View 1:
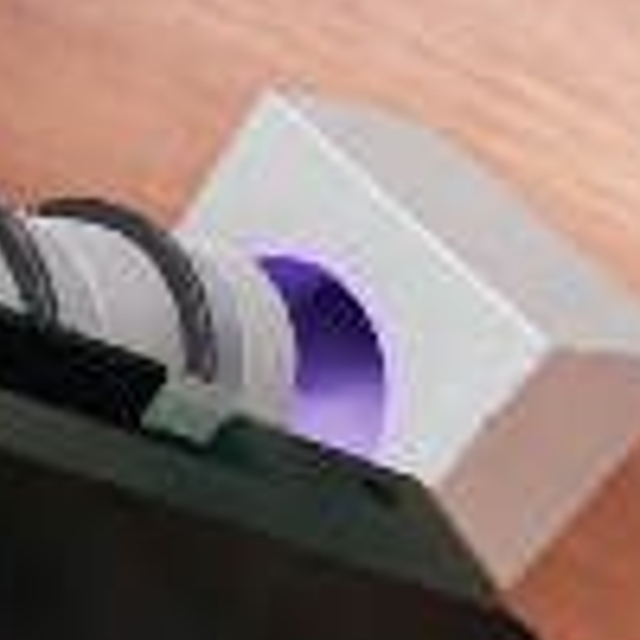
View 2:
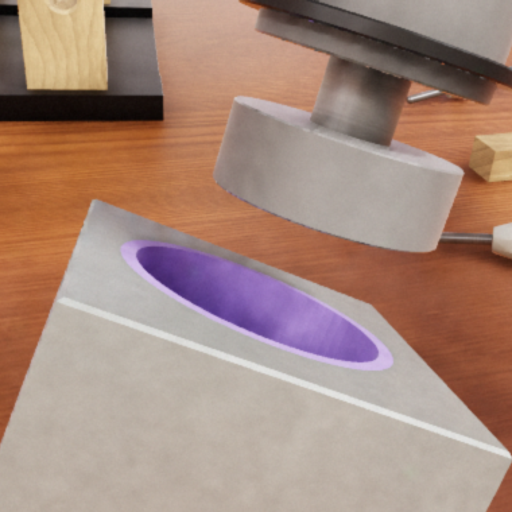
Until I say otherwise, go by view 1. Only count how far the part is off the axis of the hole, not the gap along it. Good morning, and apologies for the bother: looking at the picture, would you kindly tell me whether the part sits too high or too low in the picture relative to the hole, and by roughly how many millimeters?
Too high, by 4.0 mm
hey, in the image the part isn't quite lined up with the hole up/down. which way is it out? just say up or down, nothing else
up
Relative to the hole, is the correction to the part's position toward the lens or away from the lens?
Toward the lens
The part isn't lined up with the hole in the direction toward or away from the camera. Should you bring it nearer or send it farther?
Nearer
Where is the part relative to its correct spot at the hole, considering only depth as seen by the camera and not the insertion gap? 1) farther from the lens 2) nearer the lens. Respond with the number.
1
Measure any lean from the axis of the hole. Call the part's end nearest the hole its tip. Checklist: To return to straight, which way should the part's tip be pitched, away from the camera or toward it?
The tip should be pitched 8° toward the camera.
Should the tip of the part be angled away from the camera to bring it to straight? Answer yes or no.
no
